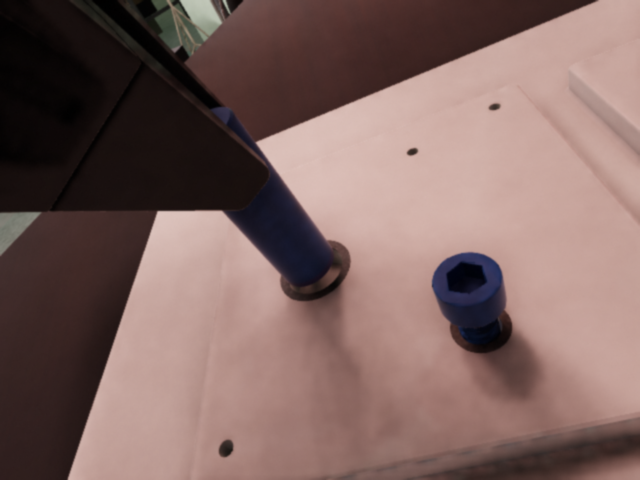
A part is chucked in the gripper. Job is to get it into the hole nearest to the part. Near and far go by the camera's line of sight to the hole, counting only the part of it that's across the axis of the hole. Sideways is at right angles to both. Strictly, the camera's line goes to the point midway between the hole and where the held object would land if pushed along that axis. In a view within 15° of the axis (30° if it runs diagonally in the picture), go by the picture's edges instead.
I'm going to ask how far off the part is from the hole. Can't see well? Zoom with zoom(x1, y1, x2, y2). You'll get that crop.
zoom(230, 170, 400, 340)
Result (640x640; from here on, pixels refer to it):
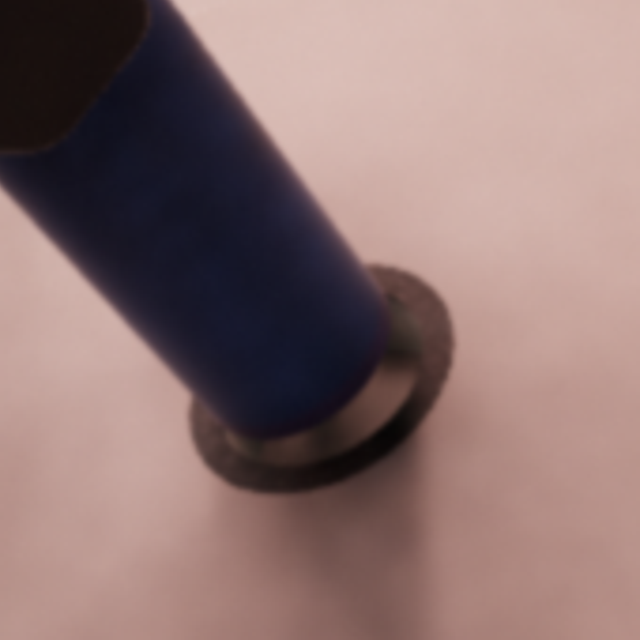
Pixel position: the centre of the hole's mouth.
(318, 373)
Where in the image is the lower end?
(298, 353)
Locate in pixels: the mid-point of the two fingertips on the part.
(50, 1)
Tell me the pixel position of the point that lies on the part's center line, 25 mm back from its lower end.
(120, 136)
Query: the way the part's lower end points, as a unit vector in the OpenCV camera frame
[0.45, 0.60, 0.66]
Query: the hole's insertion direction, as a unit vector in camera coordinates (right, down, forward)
[0.39, 0.65, 0.65]
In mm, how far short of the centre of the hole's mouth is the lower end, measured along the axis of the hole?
3 mm
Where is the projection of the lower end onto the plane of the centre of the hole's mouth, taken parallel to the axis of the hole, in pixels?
(314, 377)
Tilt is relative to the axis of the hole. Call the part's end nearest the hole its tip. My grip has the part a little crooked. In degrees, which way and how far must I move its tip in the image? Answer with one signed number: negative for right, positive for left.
4°
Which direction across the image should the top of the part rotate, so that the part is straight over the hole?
Right
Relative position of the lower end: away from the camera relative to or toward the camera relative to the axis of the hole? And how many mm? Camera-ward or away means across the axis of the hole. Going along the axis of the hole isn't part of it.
0 mm
